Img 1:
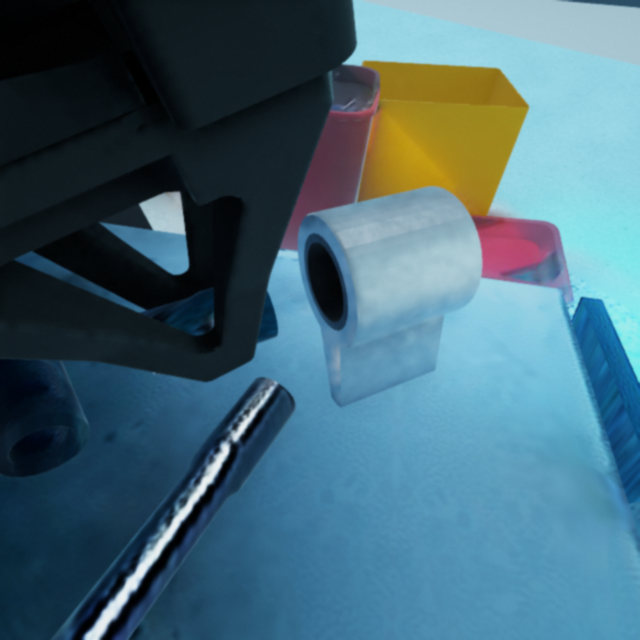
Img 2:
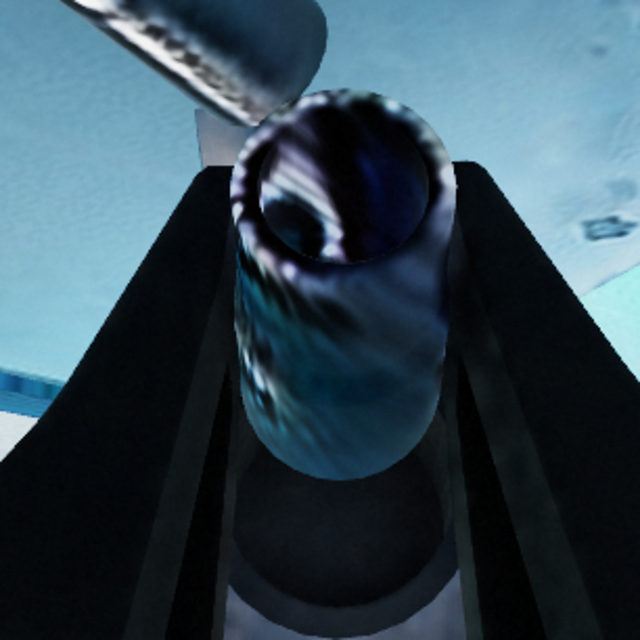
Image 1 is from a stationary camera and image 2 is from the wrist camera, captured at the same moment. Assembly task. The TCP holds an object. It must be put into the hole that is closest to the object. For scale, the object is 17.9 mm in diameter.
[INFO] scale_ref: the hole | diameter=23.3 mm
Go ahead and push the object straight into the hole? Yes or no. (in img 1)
Yes. It's lined up and straight, so push it straight in.
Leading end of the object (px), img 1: [266, 305]
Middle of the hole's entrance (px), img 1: [324, 282]
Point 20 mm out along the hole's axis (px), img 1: [257, 302]
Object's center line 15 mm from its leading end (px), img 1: [212, 323]
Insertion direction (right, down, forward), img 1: [0.90, -0.29, 0.32]
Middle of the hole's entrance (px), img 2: [339, 471]
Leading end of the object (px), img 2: [341, 375]
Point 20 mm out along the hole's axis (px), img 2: [343, 391]
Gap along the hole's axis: 17.7 mm
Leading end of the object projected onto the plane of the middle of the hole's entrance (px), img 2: [337, 447]
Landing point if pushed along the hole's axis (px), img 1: [324, 288]
